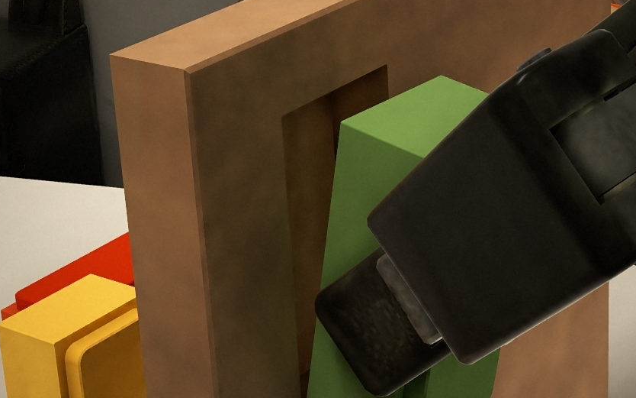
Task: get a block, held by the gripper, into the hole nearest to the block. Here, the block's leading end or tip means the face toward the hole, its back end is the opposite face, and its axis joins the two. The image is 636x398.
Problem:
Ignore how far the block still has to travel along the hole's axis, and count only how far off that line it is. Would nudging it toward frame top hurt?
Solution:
Yes
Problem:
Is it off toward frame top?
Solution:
Yes
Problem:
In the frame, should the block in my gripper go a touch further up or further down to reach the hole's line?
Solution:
down
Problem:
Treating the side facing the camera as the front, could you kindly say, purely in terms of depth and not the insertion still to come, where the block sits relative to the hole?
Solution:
In front of it
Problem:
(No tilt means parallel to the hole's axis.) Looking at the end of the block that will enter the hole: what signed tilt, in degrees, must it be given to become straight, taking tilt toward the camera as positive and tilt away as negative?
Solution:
-5°
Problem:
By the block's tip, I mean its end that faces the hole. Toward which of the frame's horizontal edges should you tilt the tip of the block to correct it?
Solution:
Toward the bottom edge
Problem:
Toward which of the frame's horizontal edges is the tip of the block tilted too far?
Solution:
Toward the top edge
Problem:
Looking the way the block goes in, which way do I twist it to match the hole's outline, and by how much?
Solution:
Counterclockwise, 2°
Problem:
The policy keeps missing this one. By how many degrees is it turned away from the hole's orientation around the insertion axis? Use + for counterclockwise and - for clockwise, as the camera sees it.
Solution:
-2°
